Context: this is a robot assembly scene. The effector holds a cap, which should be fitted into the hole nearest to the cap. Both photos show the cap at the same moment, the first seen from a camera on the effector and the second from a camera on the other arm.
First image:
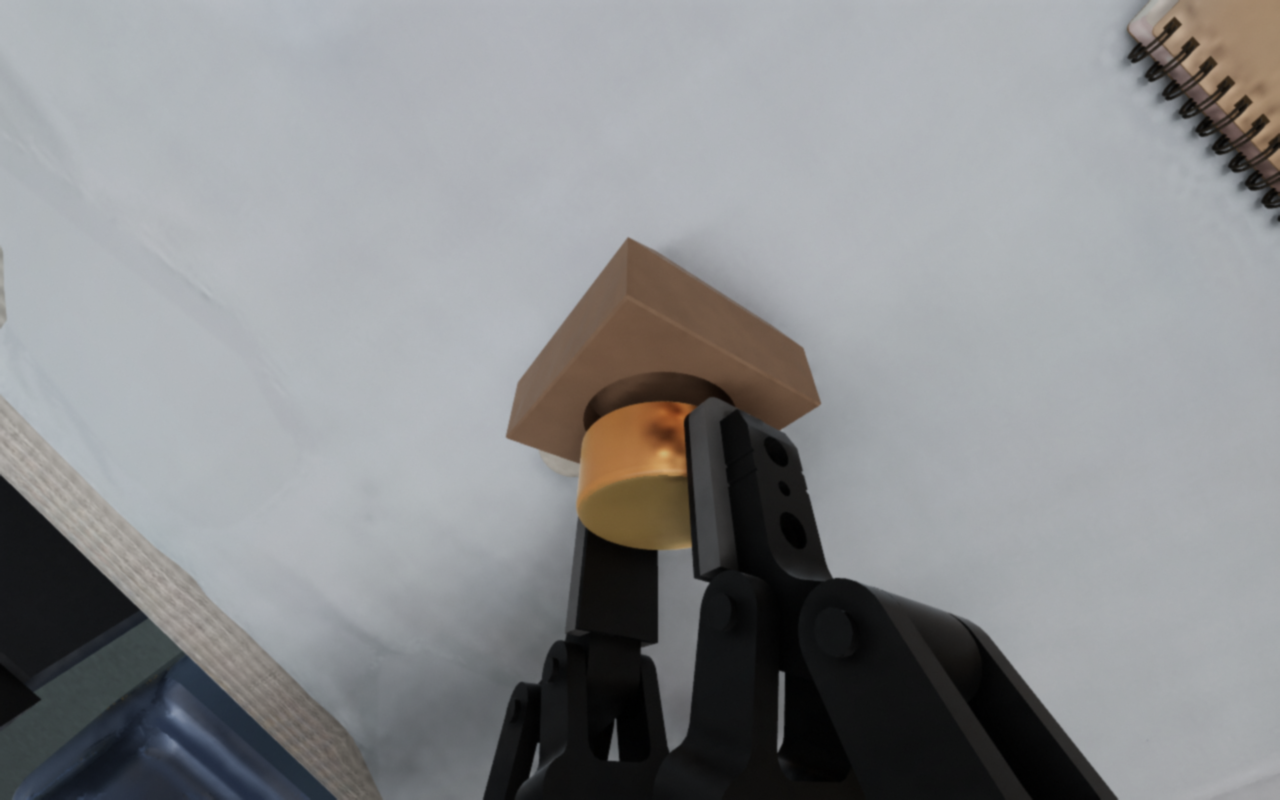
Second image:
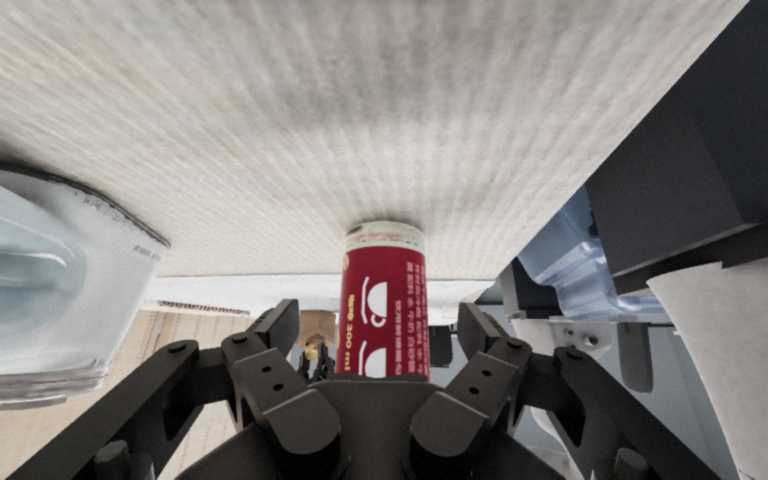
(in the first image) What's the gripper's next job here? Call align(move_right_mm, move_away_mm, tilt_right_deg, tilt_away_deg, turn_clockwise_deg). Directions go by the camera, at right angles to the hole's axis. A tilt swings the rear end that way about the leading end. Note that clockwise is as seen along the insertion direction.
align(0.0, 0.3, 1, 1, 0)
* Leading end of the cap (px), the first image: (660,451)
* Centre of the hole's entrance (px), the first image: (659,423)
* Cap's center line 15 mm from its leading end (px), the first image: (661,503)
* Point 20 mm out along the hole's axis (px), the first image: (662,489)
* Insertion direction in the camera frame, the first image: [0.00, -0.77, 0.64]
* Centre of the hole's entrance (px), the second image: (315,344)
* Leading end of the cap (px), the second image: (314,348)
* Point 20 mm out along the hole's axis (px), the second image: (314,352)
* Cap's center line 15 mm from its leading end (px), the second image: (314,354)
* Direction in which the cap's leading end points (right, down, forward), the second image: [-0.16, -0.59, 0.79]
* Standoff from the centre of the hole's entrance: 9 mm
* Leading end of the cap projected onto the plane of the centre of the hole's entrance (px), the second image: (315,344)
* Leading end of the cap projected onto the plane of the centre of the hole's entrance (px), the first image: (659,423)
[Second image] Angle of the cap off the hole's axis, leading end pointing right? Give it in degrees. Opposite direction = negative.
-1
